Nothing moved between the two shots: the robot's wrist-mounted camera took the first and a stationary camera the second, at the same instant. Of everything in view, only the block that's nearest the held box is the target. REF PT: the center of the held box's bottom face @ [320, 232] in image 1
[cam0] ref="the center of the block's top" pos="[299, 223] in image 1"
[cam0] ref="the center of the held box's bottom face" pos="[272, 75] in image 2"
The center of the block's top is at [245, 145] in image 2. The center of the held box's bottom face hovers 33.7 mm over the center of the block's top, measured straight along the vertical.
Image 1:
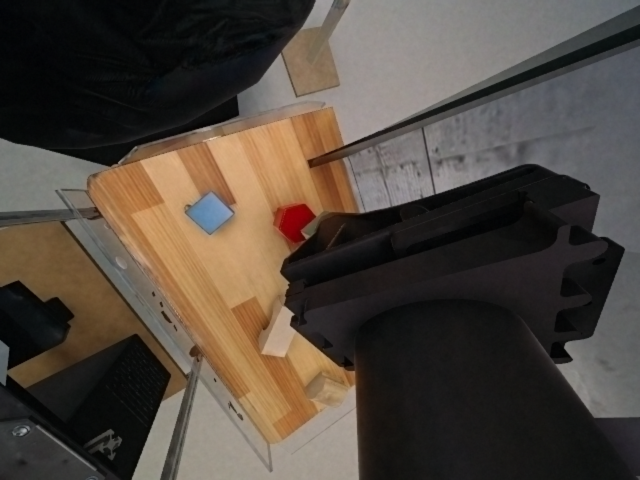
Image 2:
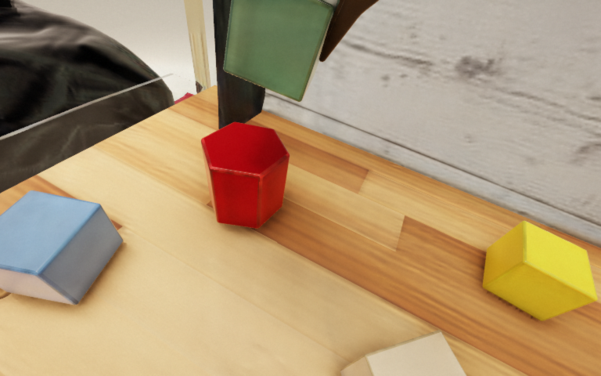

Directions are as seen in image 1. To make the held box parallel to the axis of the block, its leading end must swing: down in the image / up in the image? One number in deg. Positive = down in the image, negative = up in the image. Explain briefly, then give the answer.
Leading end at [320, 232]
10 mm back along its center line: [326, 235]
If it were straight, that would be at [324, 234]
The difference has a component of 0.2 px down in the image
At about 1.18 px/mm, that's 0.2 / 1.18 = 0.2 mm
Its tail end leans asin(0.2 / 10) = 1° that way, so its leading end points up in the image
=> +1

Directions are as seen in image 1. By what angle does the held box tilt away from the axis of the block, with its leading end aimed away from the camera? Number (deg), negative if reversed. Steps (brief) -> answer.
Leading end at [320, 232]
10 mm back along its center line: [326, 235]
If it were straight, that would be at [324, 234]
The difference has a component of 1.9 px farther from the camera
At about 1.07 px/mm, that's 1.9 / 1.07 = 1.8 mm
Its tail end leans asin(1.8 / 10) = 10° that way, so its leading end points closer to the camera
=> -10

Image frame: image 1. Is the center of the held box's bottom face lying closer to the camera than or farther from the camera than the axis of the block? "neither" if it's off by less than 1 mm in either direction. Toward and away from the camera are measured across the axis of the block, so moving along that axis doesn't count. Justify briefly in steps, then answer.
Image 1: leading end at [320, 232], block at [299, 223]
Image 2: leading end at [272, 75], block at [245, 145]
Let g be the gap along the axis, d the offset away from image 1's camera, and s the offset downward in image 1
s ≈ 0.7 mm
In image 1 it looks 20.0 mm out along the axis: 0.29 g + 0.96 d - 0.01 s = 20.0
In image 2 it looks 27.4 mm out along the axis: 0.79 g + 0.12 d - 0.61 s = 27.4
Solving: g = 33.6 mm, d = 10.7 mm
=> Farther
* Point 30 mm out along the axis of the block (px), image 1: [308, 227]
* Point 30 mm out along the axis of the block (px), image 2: [245, 84]
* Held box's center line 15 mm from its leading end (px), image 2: [283, 33]
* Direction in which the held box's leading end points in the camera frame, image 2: [-0.31, 0.68, 0.66]
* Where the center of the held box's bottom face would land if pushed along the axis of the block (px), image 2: [268, 144]
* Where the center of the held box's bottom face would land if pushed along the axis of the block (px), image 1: [308, 228]
